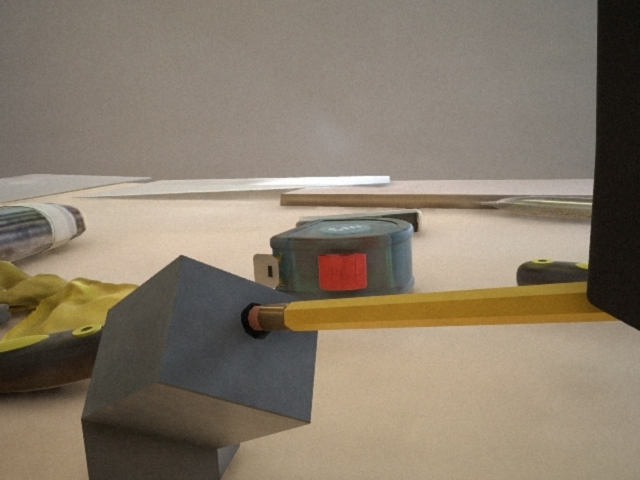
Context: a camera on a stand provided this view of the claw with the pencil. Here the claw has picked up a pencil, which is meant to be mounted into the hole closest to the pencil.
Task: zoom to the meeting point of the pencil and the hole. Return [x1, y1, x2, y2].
[190, 250, 310, 370]
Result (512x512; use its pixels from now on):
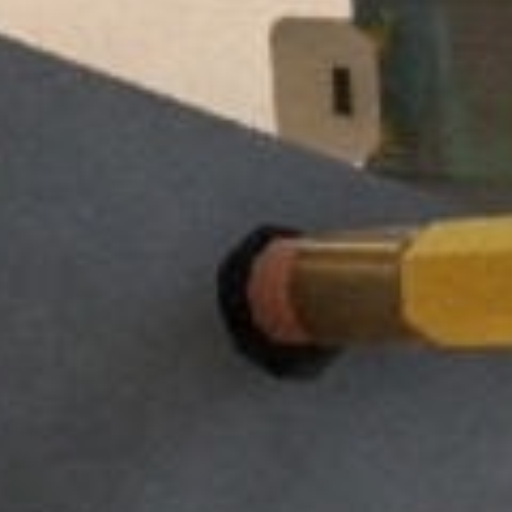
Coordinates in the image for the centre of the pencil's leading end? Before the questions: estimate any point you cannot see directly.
[283, 291]
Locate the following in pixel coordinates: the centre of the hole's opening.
[286, 303]
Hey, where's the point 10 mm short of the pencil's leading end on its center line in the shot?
[392, 286]
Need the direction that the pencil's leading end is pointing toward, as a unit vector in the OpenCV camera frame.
[-0.75, 0.11, 0.65]
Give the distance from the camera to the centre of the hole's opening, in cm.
19.4 cm
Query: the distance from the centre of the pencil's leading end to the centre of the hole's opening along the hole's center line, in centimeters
0.11 cm
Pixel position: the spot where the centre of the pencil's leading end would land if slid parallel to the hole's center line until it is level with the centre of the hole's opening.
[275, 296]
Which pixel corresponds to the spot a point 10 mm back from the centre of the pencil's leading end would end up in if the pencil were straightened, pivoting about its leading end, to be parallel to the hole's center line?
[366, 249]
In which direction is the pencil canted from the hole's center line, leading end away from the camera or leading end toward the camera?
Toward
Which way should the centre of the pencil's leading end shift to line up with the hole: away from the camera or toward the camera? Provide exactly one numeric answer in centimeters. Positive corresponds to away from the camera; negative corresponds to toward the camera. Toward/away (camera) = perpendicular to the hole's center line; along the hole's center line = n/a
0.06
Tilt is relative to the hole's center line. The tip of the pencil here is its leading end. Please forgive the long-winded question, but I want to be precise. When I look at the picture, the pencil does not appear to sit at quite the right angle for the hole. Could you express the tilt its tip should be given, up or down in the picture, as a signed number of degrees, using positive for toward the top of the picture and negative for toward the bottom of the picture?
-17°
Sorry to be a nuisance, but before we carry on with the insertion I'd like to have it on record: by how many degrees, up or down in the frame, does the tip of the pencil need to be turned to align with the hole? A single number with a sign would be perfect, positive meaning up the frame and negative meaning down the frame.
-17°
